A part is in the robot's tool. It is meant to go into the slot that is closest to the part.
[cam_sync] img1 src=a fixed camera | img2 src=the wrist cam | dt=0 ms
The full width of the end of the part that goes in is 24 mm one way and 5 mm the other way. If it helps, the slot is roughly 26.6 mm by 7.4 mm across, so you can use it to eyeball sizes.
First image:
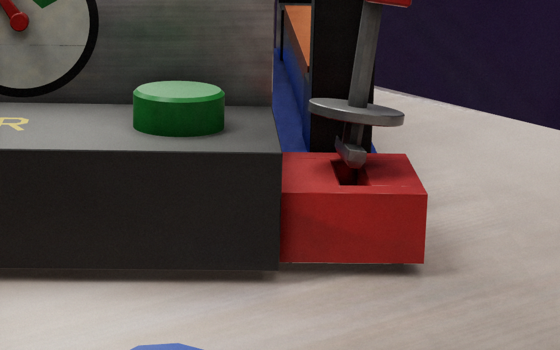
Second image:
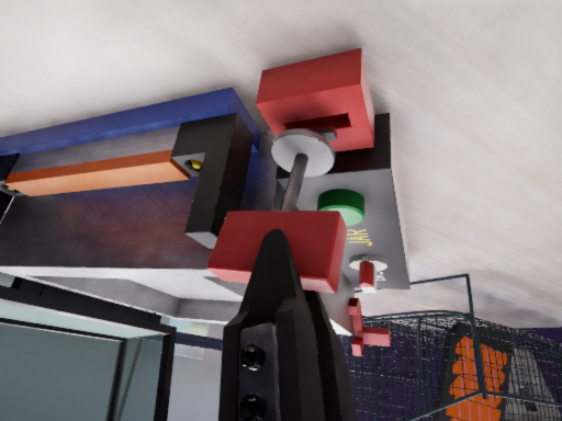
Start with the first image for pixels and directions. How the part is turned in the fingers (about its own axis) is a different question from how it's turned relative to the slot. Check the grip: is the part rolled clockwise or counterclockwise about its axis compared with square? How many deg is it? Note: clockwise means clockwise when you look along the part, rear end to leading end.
6 deg clockwise
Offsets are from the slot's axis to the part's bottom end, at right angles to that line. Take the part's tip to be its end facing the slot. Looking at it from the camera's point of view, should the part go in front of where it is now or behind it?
front
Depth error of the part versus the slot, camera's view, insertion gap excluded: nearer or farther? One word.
farther
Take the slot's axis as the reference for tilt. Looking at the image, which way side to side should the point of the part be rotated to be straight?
Right
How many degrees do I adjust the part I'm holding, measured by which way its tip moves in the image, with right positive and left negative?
6°
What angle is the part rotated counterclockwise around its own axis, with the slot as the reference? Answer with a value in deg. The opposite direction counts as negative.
+2
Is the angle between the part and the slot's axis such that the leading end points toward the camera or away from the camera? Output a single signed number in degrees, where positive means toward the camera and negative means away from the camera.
+6
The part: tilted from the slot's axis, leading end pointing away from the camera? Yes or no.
No
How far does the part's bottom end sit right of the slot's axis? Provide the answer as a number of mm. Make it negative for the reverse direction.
-0.5
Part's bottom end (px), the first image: [348, 161]
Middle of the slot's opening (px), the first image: [350, 171]
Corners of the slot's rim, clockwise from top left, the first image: [331, 159], [359, 159], [369, 185], [340, 184]
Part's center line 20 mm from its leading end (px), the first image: [359, 88]
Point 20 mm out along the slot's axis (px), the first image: [353, 98]
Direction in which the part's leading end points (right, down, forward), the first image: [-0.15, 0.98, 0.17]
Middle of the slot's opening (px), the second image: [317, 125]
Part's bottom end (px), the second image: [309, 130]
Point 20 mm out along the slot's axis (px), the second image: [313, 164]
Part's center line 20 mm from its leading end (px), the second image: [299, 166]
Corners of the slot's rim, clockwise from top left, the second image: [284, 123], [347, 113], [350, 126], [290, 135]
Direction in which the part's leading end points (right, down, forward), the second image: [0.24, -0.84, 0.49]
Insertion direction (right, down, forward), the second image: [0.12, -0.90, 0.42]
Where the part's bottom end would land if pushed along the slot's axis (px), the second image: [309, 126]
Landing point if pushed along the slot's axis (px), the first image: [348, 168]
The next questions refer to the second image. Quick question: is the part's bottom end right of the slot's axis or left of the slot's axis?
Left
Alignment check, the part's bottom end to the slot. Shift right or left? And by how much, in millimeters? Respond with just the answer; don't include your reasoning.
3.0 mm right
